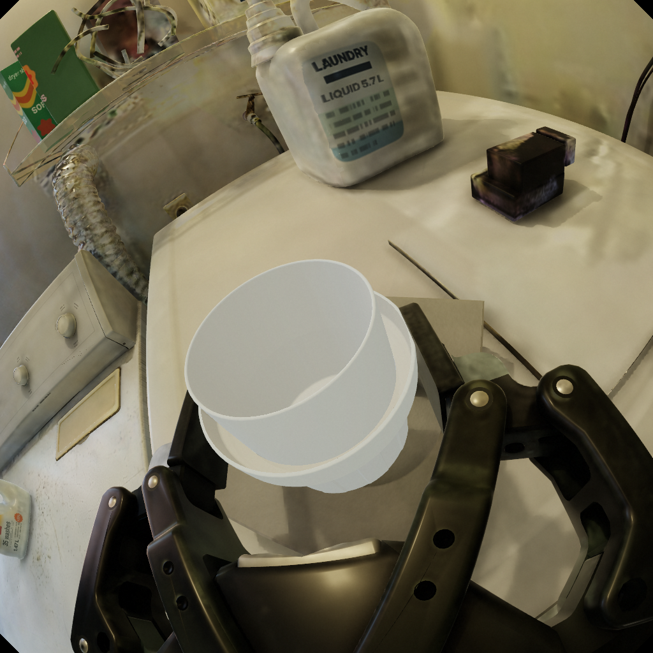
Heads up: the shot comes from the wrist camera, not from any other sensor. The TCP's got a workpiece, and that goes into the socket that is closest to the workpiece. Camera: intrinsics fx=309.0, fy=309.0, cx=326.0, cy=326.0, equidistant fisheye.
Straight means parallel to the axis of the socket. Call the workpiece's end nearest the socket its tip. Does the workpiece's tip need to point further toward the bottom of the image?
No
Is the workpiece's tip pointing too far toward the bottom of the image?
Yes
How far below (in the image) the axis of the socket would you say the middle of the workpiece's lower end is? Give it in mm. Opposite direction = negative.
8.1
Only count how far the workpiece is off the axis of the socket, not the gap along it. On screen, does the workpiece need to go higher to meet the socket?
Yes
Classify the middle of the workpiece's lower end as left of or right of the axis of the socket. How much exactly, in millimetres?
left, 10.9 mm
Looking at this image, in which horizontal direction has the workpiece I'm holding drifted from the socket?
To the left.
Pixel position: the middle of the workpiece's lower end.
(340, 427)
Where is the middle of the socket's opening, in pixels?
(366, 411)
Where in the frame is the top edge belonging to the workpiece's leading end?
(340, 372)
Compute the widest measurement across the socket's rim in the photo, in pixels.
151 px
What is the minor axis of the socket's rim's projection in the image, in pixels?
135 px
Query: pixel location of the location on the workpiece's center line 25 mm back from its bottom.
(319, 398)
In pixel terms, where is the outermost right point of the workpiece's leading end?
(408, 418)
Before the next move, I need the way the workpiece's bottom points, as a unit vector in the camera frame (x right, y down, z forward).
[0.32, 0.67, 0.67]
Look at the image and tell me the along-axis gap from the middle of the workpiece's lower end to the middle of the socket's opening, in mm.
5.5 mm
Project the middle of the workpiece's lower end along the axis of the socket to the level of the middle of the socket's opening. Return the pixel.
(343, 431)
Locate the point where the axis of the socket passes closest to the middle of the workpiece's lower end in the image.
(363, 406)
